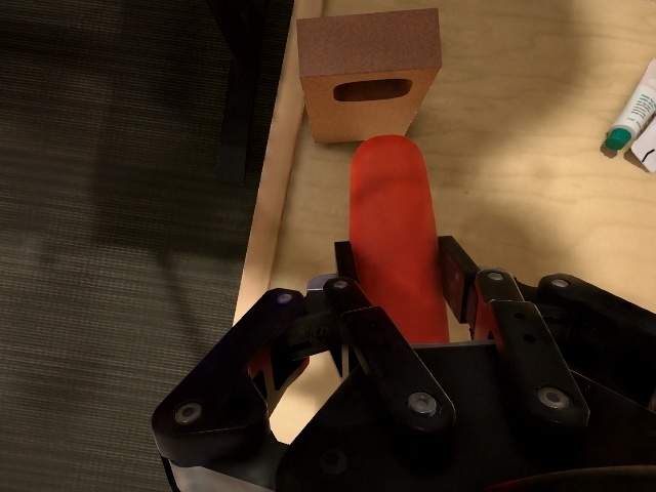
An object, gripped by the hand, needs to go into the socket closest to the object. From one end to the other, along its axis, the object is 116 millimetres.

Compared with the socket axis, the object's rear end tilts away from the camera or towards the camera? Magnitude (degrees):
3° towards
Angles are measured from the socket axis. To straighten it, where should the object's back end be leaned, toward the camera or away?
It should be leaned away from the camera.
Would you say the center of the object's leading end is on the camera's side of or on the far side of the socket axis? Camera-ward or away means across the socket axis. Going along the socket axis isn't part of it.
Far side
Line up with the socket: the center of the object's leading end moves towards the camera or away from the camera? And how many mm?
3.3 mm towards
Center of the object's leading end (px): [384, 138]
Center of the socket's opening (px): [372, 90]
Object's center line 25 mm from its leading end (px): [388, 191]
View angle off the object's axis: 70°
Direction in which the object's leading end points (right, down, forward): [-0.06, -1.00, 0.08]
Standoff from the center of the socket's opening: 21.3 mm
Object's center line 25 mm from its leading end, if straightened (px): [388, 192]
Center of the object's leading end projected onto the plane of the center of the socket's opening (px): [381, 92]
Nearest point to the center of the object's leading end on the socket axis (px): [375, 137]
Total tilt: 3°
